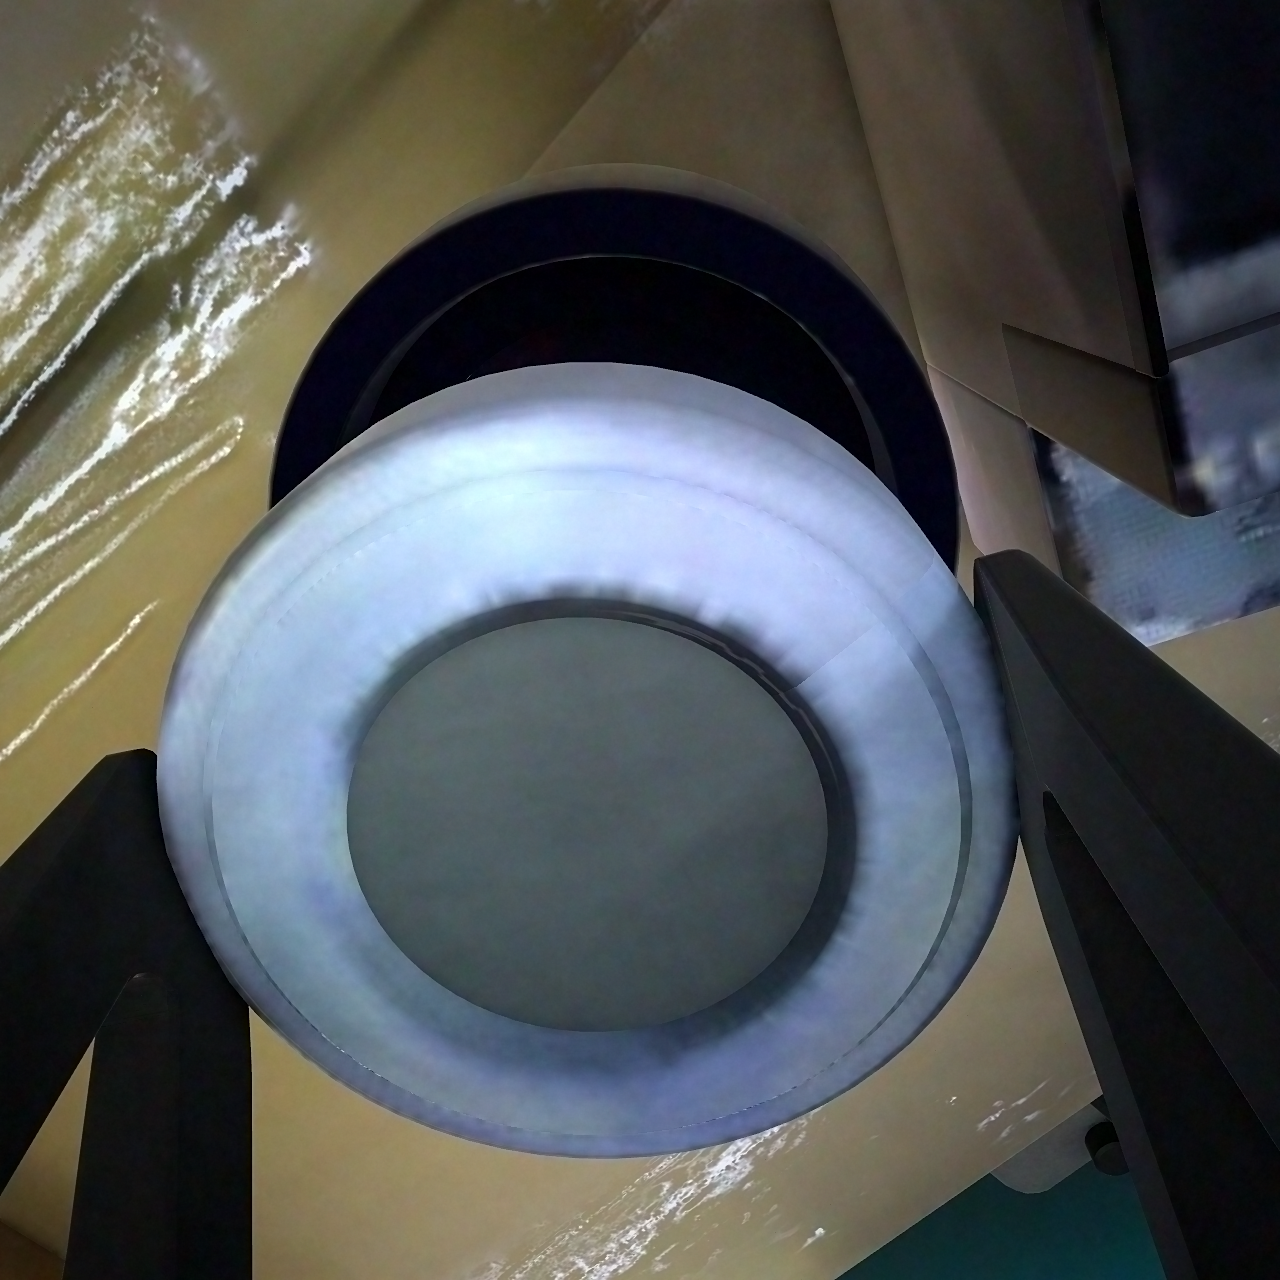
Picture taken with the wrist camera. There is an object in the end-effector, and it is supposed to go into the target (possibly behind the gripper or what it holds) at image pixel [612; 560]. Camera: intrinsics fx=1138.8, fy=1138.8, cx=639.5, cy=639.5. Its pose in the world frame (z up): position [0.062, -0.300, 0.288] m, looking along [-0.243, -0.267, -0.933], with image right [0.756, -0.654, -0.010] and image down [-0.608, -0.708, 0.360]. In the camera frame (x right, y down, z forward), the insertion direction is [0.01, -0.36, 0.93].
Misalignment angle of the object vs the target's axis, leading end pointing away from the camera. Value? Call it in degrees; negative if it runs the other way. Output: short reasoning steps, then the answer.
If it were straight, the object would be seen about 26° from end-on
It's seen about 28° from end-on
Its tail end leans 28 - 26 = 2° further from the camera, so its leading end points nearer to the camera
Answer: -2
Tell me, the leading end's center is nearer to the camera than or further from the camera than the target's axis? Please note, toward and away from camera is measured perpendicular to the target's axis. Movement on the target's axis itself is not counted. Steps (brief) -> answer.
Leading end at [598, 743], target at [612, 560]
Gap along the axis ≈ 34.9 mm
Pushed straight in, it lands at [612, 600]
Its miss has a component of 39.3 px further from the camera
Scale that way ≈ 8.82 px/mm
Offset = 39.3 / 8.82 = 4.5 mm
Answer: further
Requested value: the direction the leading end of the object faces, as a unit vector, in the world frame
[0.02, 0.01, -1.00]
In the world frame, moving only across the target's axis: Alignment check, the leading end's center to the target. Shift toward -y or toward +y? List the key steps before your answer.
Move to the right ≈ -0.4 mm, along [0.68, -0.73, 0.00]
Move further from the camera ≈ -4.5 mm, along [-0.73, -0.68, 0.00]
y: -0.4 × -0.73 + -4.5 × -0.68 = 3.4 mm
Answer: +y
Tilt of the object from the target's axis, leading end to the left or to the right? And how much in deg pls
right, 1°
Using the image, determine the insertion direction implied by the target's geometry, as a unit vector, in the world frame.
[0.00, 0.00, -1.00]
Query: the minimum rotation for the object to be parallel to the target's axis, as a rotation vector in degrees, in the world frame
[0, 1, 0]
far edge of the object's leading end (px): [567, 1038]
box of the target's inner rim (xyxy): [328, 257, 903, 812]
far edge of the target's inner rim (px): [586, 813]
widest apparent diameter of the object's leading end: 755 px
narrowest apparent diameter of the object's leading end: 673 px
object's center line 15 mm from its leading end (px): [585, 846]
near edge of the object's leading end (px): [637, 364]
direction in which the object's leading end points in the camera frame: [0.02, -0.38, 0.92]
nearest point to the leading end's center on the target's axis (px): [598, 692]
